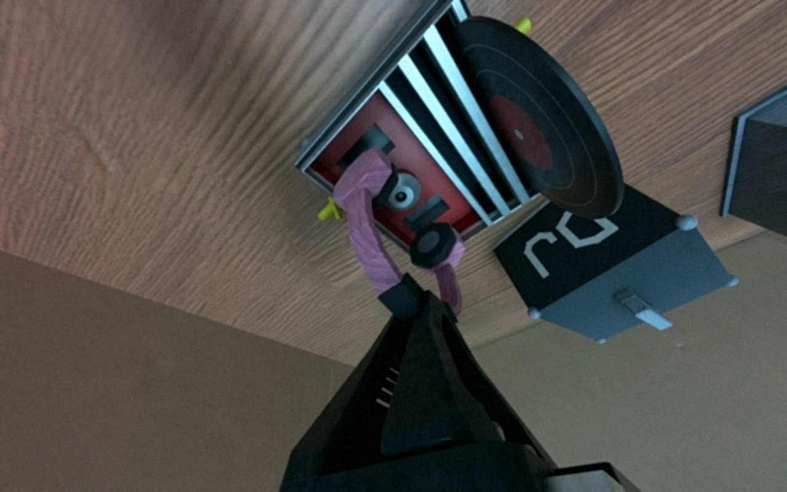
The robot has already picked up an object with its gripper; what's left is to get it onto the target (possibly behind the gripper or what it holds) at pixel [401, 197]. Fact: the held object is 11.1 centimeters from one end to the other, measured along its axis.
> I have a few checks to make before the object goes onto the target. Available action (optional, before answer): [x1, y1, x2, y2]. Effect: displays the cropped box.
[320, 150, 490, 320]
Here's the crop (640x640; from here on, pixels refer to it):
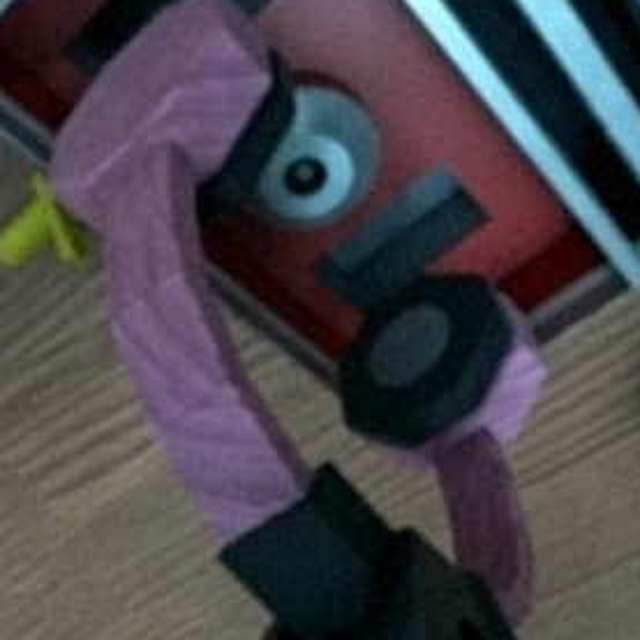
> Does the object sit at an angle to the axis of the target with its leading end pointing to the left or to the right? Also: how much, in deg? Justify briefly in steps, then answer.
Leading end at (309, 207)
50 mm back along its center line: (335, 352)
If it were straight, that would be at (344, 352)
The difference has a component of 8.8 px to the left
At about 5.34 px/mm, that's 8.8 / 5.34 = 1.6 mm
Its tail end leans asin(1.6 / 50) = 2° that way, so its leading end points to the right
So: 2 deg right
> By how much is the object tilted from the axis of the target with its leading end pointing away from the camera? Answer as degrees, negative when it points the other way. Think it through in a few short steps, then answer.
If it were straight, the object would be seen about 34° from end-on
It's seen about 33° from end-on
Its tail end leans 34 - 33 = 1° nearer to the camera, so its leading end points further from the camera
So: +1
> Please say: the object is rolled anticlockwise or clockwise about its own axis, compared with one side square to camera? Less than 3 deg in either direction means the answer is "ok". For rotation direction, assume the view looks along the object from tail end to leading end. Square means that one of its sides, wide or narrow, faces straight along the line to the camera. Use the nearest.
anticlockwise
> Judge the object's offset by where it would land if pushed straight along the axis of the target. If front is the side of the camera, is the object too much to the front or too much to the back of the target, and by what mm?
Too much to the back, 2.8 mm.
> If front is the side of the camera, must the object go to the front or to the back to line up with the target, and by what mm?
To the front, 2.8 mm.
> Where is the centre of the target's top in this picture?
(305, 177)
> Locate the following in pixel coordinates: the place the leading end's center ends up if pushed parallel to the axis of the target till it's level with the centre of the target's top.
(304, 188)
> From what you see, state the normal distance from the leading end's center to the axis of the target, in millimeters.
2.9
